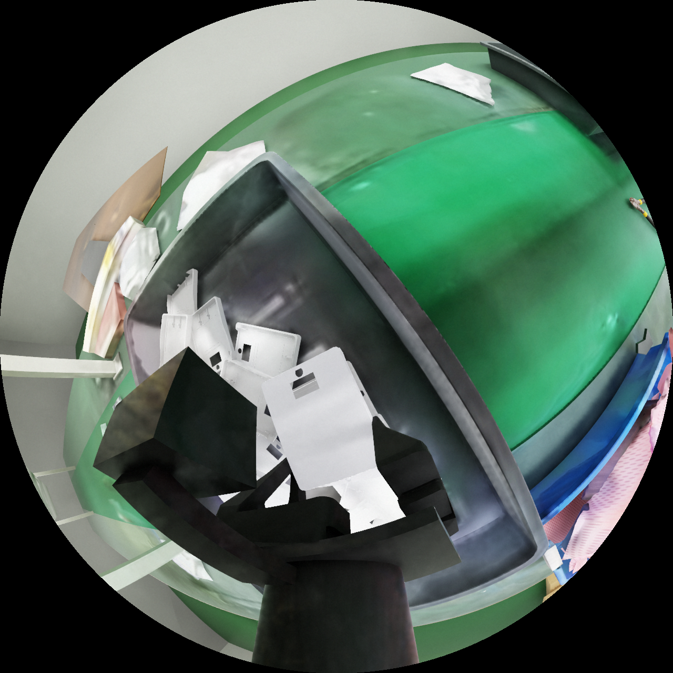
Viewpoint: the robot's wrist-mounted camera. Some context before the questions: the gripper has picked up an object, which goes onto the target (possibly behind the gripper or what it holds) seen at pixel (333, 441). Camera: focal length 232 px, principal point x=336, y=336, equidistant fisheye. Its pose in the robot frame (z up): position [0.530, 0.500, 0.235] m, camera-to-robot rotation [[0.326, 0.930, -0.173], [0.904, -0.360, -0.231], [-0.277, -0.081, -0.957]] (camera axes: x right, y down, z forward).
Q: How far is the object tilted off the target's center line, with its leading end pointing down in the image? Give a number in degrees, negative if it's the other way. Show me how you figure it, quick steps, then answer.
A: Leading end at x=323, y=421
10 mm back along its center line: x=318, y=421
If it were straight, that would be at x=318, y=424
The difference has a component of 2.9 px up in the image
At about 1.39 px/mm, that's 2.9 / 1.39 = 2.1 mm
Its rear end leans asin(2.1 / 10) = 12° that way, so its leading end points down in the image
Answer: 12
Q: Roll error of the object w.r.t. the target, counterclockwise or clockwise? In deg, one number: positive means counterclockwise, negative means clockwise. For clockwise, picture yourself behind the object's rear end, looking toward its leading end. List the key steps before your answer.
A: Across its leading end, its midline runs from x=301, y=367 to x=346, y=475
Matched to the target, that would run from x=308, y=365 to x=339, y=477
So it's rolled about 7° counterclockwise
Answer: 7
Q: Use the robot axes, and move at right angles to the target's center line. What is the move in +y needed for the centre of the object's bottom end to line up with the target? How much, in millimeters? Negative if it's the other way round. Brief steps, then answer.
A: Move right ≈ -1.0 mm, along [0.34, 0.94, 0.00]
Move down in the image ≈ 27.4 mm, along [0.94, -0.34, 0.00]
y: -1.0 × 0.94 + 27.4 × -0.34 = -10.3 mm
Answer: -10.3
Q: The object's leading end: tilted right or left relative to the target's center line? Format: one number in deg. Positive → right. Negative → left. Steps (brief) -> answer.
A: Leading end at x=323, y=421
10 mm back along its center line: x=318, y=421
If it were straight, that would be at x=318, y=424
The difference has a component of 0.1 px right
At about 1.39 px/mm, that's 0.1 / 1.39 = 0.1 mm
Its rear end leans asin(0.1 / 10) = 1° that way, so its leading end points left
Answer: -1
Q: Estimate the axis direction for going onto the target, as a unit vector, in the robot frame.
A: [0.00, 0.00, -1.00]
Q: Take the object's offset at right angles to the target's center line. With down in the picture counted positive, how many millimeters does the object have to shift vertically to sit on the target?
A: 27.4 mm
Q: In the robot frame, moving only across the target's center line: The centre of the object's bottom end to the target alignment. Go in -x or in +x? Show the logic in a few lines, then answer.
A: Move right ≈ -1.0 mm, along [0.34, 0.94, 0.00]
Move down in the image ≈ 27.4 mm, along [0.94, -0.34, 0.00]
x: -1.0 × 0.34 + 27.4 × 0.94 = 25.4 mm
Answer: +x
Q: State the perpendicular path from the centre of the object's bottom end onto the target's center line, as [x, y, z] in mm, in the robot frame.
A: [25.4, -10.2, 0.0]
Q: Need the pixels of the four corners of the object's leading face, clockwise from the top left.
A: x=266, y=385, x=341, y=348, x=391, y=458, x=305, y=488
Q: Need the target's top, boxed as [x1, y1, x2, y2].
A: [284, 382, 386, 488]
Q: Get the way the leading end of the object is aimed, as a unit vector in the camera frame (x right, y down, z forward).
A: [0.26, 0.28, 0.92]
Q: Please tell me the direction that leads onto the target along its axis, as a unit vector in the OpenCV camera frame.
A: [0.28, 0.08, 0.96]
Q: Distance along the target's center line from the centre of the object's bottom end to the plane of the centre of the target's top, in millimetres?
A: 30.5 mm
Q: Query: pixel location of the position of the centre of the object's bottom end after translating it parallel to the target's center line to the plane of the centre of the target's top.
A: x=335, y=411
